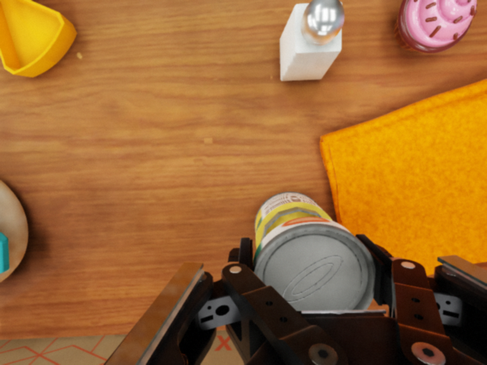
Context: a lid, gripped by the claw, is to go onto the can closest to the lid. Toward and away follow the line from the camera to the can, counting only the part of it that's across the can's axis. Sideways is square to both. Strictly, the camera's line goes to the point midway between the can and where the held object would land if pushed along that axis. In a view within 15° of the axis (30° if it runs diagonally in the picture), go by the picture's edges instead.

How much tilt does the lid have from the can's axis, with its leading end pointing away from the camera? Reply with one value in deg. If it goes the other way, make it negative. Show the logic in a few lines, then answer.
If it were straight, the lid would be seen about 28° from end-on
It's seen about 33° from end-on
Its tail end leans 33 - 28 = 5° further from the camera, so its leading end points nearer to the camera
=> -5

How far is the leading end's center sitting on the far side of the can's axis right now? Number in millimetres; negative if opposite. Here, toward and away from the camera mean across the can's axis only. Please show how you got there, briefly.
Leading end at [308, 269], can at [298, 246]
Gap along the axis ≈ 44.7 mm
Pushed straight on, it lands at [295, 240]
Its miss has a component of 6.8 px nearer to the camera
Scale that way ≈ 1.31 px/mm
Offset = 6.8 / 1.31 = 5.2 mm
=> -5.2

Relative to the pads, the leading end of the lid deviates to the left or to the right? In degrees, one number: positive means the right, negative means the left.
0
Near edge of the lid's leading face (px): [286, 221]
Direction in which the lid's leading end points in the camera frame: [0.03, -0.22, 0.97]
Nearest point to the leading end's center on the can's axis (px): [312, 277]
